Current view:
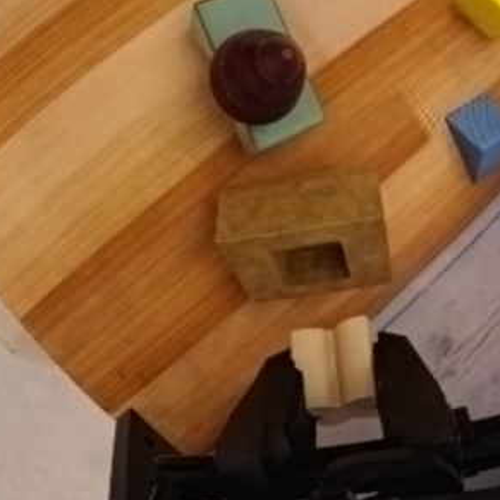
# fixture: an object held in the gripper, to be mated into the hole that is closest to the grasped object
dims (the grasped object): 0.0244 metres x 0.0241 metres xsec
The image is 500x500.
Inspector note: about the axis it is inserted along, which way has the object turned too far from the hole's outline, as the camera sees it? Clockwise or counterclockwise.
counterclockwise

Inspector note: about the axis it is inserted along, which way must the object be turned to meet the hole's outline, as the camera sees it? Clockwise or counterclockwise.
clockwise

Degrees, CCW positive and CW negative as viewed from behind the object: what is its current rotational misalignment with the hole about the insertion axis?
9°

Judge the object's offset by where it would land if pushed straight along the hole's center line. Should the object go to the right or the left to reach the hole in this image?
The left

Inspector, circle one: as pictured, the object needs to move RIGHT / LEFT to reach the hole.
Left

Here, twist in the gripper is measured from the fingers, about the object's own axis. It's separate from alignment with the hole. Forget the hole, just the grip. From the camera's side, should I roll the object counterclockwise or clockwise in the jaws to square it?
clockwise

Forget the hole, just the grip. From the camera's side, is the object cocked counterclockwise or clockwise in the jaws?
counterclockwise

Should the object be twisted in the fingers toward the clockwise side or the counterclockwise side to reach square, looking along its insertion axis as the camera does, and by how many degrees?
the clockwise side, 9 degrees

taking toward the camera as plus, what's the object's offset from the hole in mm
+4.1 mm

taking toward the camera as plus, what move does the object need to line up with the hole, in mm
-4.1 mm

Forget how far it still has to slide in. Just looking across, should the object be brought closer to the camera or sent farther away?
farther away
